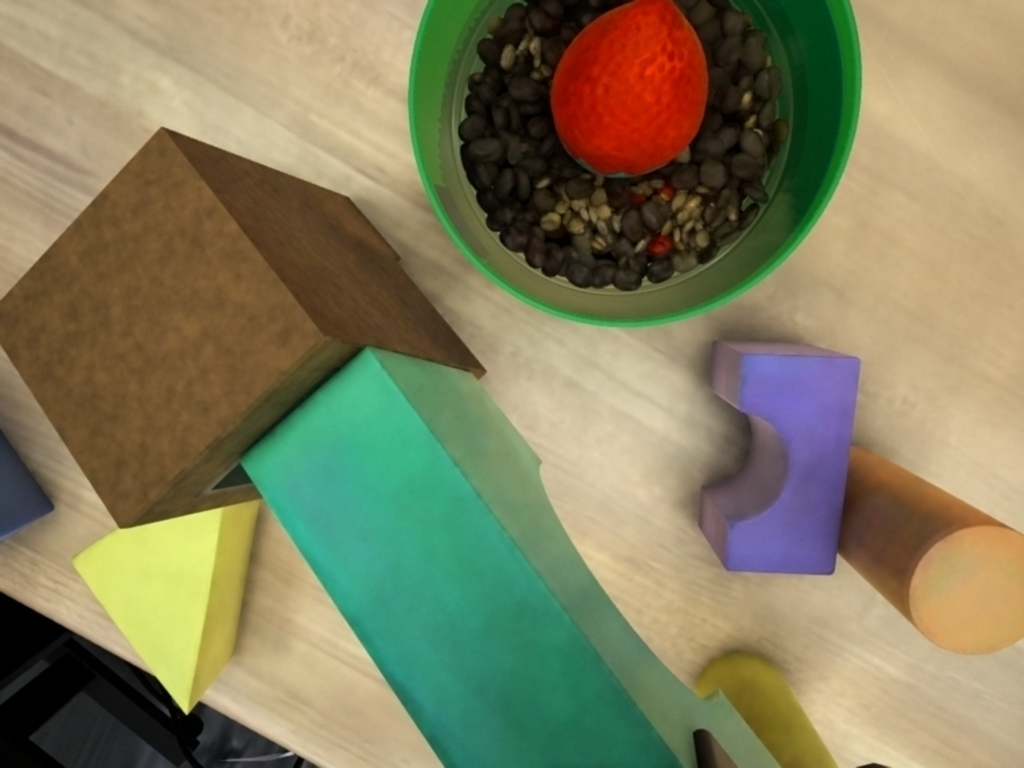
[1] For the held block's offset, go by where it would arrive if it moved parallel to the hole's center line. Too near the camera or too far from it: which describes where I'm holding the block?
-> Too near the camera.
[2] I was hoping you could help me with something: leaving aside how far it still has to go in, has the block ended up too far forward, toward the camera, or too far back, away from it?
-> forward
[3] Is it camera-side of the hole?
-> Yes.
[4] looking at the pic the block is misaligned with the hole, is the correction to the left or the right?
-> to the left
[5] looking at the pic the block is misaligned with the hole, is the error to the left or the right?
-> to the right
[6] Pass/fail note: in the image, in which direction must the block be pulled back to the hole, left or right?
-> Left
